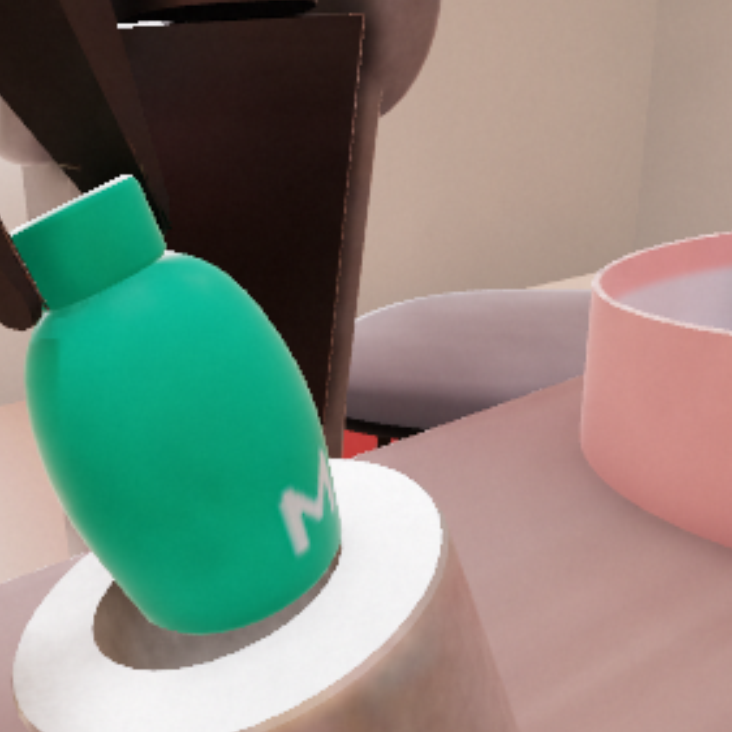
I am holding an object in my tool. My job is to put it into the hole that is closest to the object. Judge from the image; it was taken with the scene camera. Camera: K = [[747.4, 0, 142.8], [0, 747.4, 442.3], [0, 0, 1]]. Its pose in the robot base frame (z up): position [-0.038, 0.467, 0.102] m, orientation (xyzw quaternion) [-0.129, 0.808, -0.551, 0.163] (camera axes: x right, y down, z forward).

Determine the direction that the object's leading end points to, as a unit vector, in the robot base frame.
[-0.28, -0.13, -0.95]
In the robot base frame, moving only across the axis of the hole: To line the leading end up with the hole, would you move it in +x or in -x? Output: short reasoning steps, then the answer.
Move right ≈ -3.2 mm, along [-0.82, -0.48, 0.30]
Move away from the camera ≈ 1.0 mm, along [0.49, -0.87, -0.04]
x: -3.2 × -0.82 + 1.0 × 0.49 = 3.1 mm
=> +x
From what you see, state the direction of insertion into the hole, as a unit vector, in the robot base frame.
[-0.28, -0.11, -0.95]
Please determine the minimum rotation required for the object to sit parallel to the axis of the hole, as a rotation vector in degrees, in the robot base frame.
[1, 0, 0]
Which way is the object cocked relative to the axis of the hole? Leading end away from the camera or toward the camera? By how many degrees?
away, 1 degree
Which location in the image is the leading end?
(240, 566)
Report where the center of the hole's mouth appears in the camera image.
(212, 576)
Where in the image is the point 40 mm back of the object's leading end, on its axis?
(71, 213)
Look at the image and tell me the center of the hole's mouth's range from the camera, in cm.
8.3 cm
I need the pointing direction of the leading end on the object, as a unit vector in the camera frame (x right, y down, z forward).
[0.42, 0.85, 0.32]
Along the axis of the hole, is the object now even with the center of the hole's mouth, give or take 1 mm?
yes
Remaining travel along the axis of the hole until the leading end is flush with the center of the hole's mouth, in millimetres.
0.2 mm
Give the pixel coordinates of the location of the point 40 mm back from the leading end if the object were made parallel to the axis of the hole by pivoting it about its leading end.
(75, 211)
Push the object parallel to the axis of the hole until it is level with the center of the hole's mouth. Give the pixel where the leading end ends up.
(241, 567)
